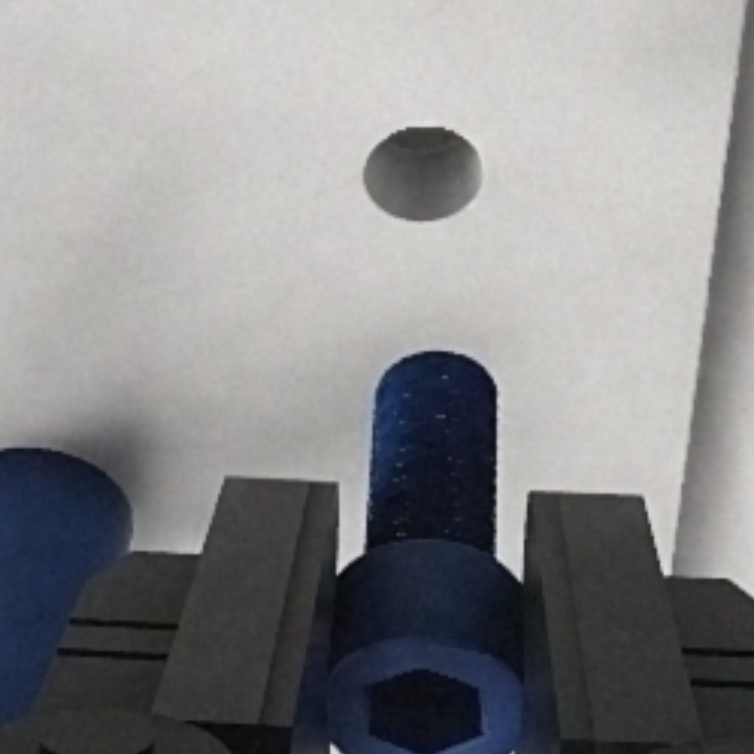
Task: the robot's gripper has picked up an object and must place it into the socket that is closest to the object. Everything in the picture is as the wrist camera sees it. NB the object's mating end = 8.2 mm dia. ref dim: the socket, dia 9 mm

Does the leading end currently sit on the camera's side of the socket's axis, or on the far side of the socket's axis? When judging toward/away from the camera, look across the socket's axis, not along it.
Camera's side
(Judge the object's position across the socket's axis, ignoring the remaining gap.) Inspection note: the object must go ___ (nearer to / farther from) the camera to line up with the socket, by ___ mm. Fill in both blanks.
Farther from, 2.5 mm
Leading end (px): x=436, y=391
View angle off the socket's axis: 38°
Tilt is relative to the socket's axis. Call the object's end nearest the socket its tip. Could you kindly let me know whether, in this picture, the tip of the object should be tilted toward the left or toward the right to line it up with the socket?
The tip should be tilted toward the left.
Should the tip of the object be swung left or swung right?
It should be swung left.
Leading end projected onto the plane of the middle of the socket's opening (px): x=423, y=150
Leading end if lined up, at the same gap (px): x=437, y=418
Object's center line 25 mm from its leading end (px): x=425, y=670
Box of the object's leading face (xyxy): [375, 344, 497, 437]
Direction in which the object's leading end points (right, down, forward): [0.04, -0.55, 0.83]
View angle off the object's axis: 41°
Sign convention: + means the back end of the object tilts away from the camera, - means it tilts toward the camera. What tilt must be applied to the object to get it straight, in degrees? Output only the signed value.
+2
